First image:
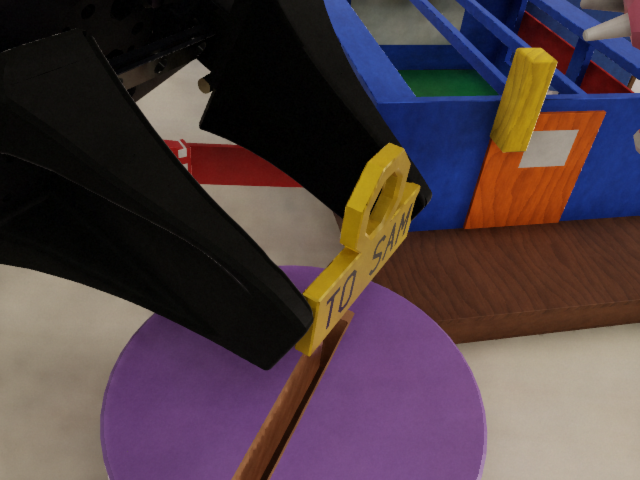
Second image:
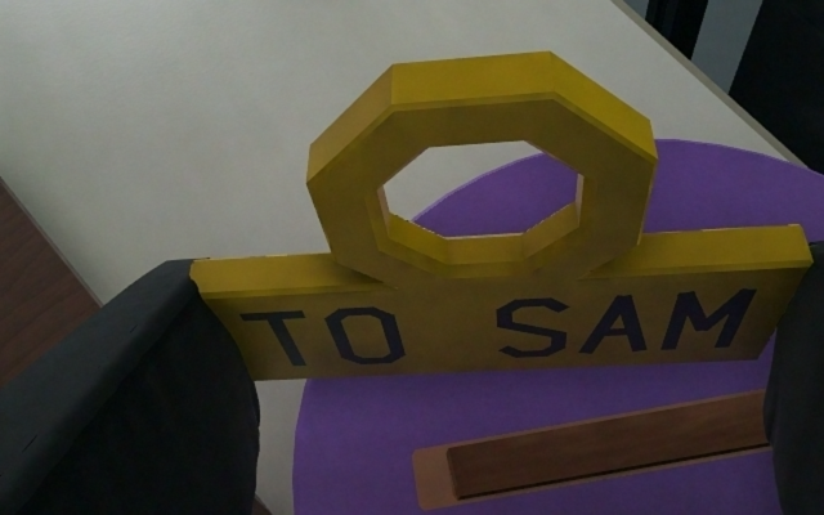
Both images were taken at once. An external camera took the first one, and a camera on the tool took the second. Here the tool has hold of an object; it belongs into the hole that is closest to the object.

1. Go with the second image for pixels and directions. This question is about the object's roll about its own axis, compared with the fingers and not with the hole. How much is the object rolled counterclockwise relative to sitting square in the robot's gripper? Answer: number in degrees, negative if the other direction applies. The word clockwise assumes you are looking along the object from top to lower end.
0.5
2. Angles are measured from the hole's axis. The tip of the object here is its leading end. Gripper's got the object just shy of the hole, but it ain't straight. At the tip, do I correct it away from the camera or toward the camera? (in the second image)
Away
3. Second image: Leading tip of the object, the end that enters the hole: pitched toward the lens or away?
Toward the lens
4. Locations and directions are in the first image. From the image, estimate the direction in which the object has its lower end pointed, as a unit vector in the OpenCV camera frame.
[-0.12, 0.76, 0.64]
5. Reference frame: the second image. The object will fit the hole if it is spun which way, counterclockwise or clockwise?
counterclockwise
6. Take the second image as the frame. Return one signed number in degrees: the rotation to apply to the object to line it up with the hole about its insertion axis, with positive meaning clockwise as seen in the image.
-8.4
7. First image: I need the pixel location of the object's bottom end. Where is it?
[356, 286]
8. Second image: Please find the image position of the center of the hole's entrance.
[670, 435]
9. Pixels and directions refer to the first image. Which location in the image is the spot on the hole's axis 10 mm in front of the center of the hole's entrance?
[301, 363]
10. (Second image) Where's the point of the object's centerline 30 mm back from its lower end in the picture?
[477, 154]
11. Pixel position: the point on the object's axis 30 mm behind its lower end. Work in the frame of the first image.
[380, 183]
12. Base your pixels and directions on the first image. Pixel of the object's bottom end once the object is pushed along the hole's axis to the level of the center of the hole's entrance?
[347, 341]
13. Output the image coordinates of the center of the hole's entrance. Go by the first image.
[298, 390]
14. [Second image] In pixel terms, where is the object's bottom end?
[492, 354]
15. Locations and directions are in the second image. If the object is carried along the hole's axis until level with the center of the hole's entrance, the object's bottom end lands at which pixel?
[496, 422]
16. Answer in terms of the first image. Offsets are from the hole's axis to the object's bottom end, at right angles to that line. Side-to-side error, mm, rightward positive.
10 mm
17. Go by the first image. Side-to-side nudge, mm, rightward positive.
-10 mm
